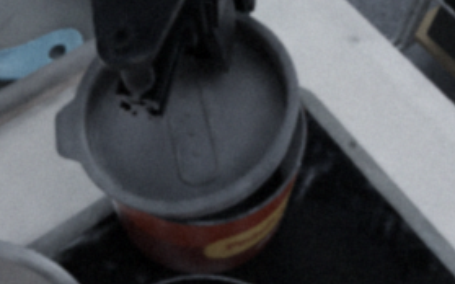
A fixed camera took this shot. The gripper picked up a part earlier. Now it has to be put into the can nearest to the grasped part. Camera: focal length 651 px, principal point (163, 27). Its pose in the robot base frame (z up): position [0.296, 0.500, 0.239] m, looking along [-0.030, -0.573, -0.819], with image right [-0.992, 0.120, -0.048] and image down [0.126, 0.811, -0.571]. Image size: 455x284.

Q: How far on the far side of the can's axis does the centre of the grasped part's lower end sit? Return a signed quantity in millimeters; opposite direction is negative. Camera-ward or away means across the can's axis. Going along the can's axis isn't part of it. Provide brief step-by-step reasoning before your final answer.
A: Bottom at (189, 115), can at (198, 120)
Gap along the axis ≈ 8.9 mm
Pushed straight in, it lands at (189, 128)
Its miss has a component of 8.5 px closer to the camera
Scale that way ≈ 2.97 px/mm
Offset = 8.5 / 2.97 = 2.9 mm
Answer: -2.9

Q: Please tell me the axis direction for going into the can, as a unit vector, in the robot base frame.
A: [0.00, 0.00, -1.00]

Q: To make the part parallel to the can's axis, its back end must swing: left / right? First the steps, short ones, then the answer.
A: Bottom at (189, 115)
10 mm back along its center line: (180, 98)
If it were straight, that would be at (188, 98)
The difference has a component of 8.1 px left
At about 3.56 px/mm, that's 8.1 / 3.56 = 2.3 mm
Its back end leans asin(2.3 / 10) = 13° that way, so its bottom points right
Answer: Right

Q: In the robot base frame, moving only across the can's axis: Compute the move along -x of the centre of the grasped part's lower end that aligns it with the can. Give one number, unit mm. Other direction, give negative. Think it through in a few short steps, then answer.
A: Move right ≈ 2.9 mm, along [-0.99, 0.13, 0.00]
Move farther from the camera ≈ 2.9 mm, along [-0.13, -0.99, 0.00]
x: 2.9 × -0.99 + 2.9 × -0.13 = -3.2 mm
Answer: 3.2

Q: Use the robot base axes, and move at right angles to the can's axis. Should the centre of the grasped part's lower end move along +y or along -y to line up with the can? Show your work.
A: Move right ≈ 2.9 mm, along [-0.99, 0.13, 0.00]
Move farther from the camera ≈ 2.9 mm, along [-0.13, -0.99, 0.00]
y: 2.9 × 0.13 + 2.9 × -0.99 = -2.5 mm
Answer: -y

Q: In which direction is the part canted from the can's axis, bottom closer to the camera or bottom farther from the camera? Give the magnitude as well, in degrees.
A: Closer, 1°

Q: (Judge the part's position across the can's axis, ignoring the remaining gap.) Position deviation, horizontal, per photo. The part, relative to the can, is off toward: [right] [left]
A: Left

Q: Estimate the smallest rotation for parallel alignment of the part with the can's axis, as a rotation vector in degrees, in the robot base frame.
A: [-3, -13, 0]

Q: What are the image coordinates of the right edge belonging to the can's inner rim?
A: (302, 118)

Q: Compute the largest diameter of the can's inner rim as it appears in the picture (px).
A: 206 px

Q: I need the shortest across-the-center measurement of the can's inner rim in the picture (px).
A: 185 px

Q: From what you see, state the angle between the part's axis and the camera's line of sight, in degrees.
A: 31°

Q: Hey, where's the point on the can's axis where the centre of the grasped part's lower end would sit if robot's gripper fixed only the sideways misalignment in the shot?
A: (198, 106)
